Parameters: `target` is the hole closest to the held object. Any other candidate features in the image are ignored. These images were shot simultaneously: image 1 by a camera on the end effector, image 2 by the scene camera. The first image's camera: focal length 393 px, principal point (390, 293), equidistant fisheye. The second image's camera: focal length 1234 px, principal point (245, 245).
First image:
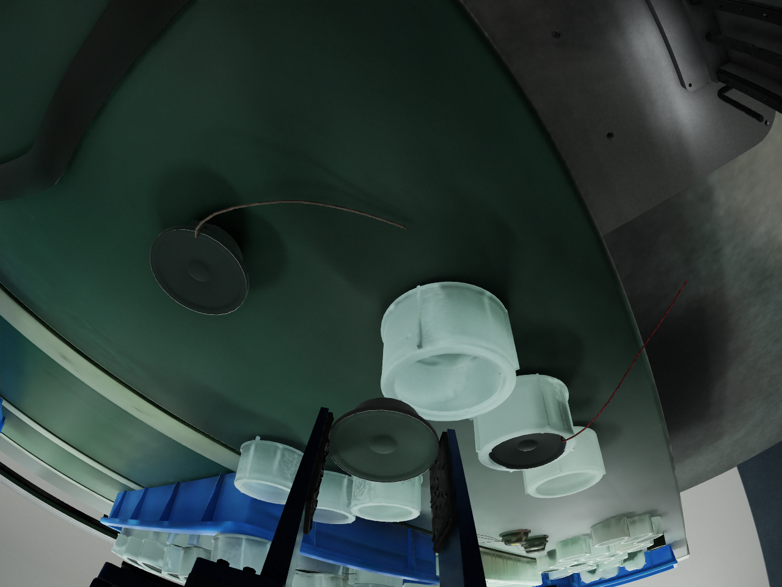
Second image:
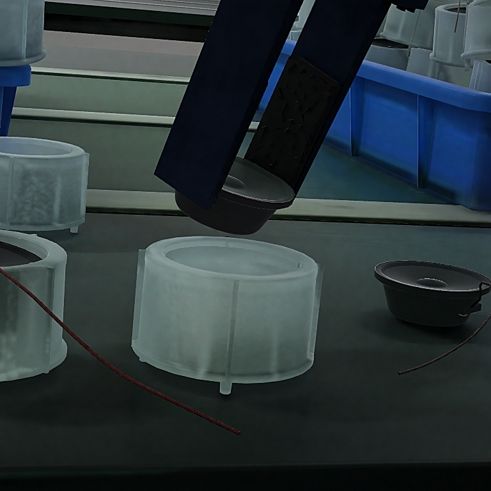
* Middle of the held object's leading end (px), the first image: (385, 420)
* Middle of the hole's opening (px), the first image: (448, 388)
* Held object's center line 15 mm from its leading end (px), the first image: (383, 442)
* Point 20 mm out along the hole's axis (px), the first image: (450, 426)
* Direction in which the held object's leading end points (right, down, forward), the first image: [0.04, -0.44, 0.90]
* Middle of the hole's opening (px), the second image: (232, 256)
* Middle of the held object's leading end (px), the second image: (215, 218)
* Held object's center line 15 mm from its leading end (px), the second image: (228, 183)
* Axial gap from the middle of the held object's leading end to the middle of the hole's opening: 6 mm
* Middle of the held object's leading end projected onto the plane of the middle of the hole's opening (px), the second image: (214, 233)
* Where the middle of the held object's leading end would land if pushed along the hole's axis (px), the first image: (385, 410)
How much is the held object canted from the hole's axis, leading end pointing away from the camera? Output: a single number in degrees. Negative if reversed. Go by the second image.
7
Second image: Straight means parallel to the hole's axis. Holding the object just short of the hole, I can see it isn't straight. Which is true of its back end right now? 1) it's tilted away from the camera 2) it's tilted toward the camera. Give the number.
2
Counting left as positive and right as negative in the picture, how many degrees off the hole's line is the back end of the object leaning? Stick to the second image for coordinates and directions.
-15°
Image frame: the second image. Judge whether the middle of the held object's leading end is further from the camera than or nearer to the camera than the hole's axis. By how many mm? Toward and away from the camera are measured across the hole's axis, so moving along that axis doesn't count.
Further, 35 mm
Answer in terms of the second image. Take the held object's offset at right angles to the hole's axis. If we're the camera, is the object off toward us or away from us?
away from us
